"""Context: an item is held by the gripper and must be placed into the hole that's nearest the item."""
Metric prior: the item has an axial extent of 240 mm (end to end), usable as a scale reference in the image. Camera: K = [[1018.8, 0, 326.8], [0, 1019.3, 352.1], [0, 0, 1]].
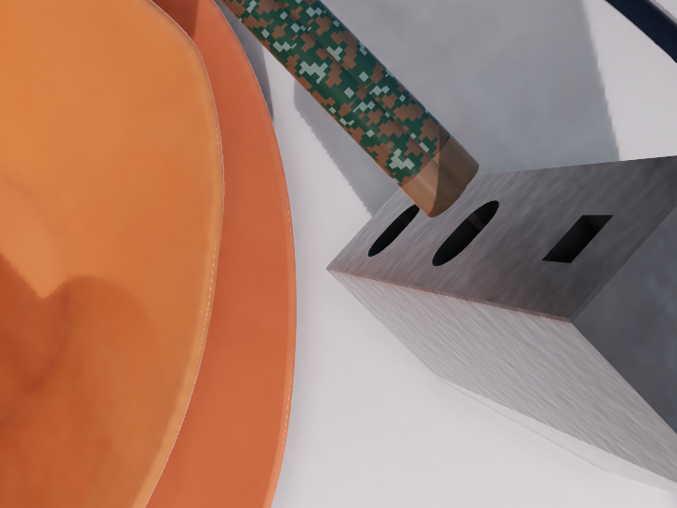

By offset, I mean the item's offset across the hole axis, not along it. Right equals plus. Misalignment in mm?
3.9 mm
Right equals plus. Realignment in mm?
-3.9 mm
